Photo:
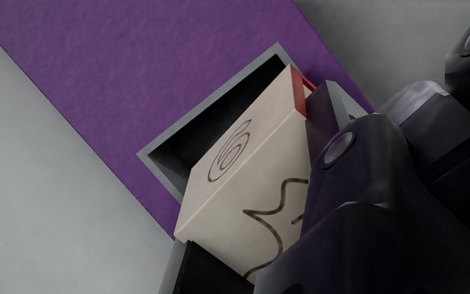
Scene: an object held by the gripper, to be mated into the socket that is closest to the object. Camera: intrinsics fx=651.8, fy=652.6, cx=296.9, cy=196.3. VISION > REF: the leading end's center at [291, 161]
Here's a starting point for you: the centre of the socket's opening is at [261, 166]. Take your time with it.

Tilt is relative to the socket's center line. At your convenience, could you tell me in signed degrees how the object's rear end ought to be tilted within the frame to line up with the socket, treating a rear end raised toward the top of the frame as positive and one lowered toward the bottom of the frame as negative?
+7°
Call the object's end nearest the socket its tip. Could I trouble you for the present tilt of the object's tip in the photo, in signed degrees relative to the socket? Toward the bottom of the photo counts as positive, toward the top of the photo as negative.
-7°
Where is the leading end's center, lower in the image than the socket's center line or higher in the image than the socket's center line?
Higher
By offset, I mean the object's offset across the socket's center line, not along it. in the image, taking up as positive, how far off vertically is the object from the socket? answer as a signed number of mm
+2.4 mm
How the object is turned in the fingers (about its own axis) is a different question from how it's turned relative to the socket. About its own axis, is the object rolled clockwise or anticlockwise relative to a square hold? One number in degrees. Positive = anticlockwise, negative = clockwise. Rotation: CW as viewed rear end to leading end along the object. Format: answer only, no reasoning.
0
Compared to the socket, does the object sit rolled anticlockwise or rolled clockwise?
Anticlockwise
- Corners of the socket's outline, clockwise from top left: [147, 154], [277, 52], [372, 177], [246, 269]
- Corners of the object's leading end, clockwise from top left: [290, 61], [391, 154], [293, 249], [191, 168]
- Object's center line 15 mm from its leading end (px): [295, 190]
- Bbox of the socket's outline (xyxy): [147, 52, 372, 269]
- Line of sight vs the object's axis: 22°
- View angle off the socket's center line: 15°
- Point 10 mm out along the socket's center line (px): [259, 179]
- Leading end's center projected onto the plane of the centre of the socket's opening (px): [291, 155]
